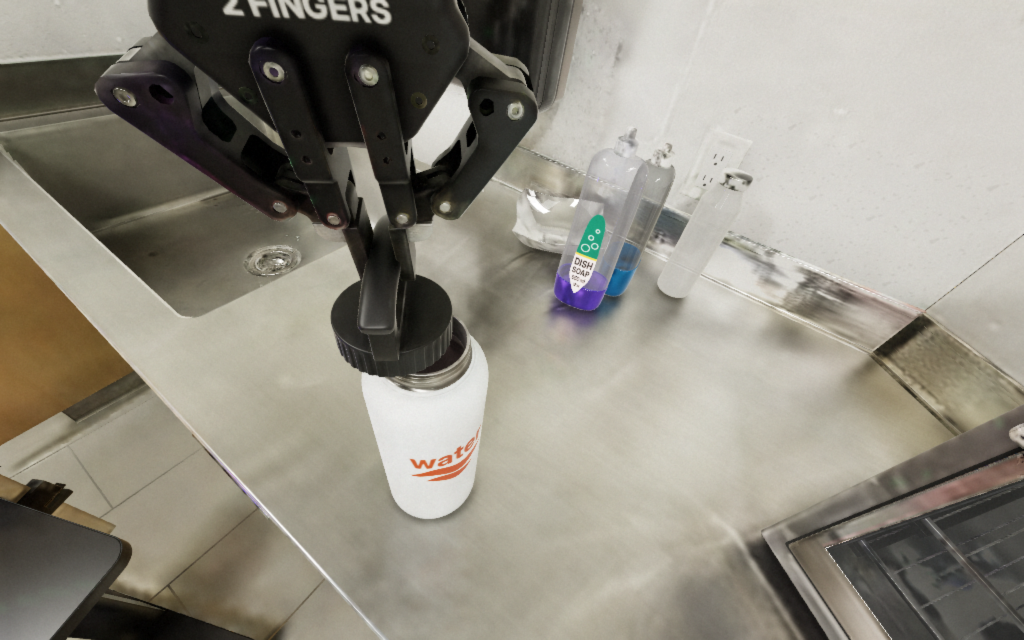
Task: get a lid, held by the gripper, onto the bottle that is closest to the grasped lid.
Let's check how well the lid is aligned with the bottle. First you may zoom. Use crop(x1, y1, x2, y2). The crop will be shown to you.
crop(270, 220, 530, 480)
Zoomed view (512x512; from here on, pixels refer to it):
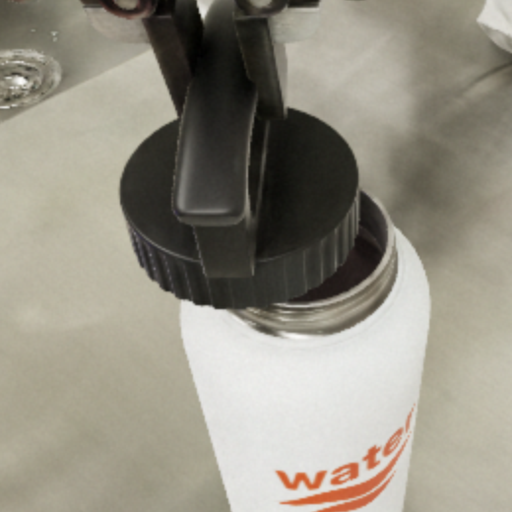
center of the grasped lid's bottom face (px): [249, 221]
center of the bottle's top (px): [305, 233]
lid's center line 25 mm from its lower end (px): [241, 164]
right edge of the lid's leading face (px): [358, 209]
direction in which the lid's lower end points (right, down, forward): [-0.12, 0.68, 0.72]
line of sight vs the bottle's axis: 41 degrees
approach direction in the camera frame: [-0.13, 0.69, 0.71]
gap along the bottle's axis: 1.09 cm
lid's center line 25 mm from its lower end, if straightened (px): [241, 164]
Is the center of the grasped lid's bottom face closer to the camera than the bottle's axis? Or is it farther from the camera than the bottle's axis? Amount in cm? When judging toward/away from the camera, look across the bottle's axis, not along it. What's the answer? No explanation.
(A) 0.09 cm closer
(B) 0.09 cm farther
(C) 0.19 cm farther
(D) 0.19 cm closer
D
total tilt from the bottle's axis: 0 degrees
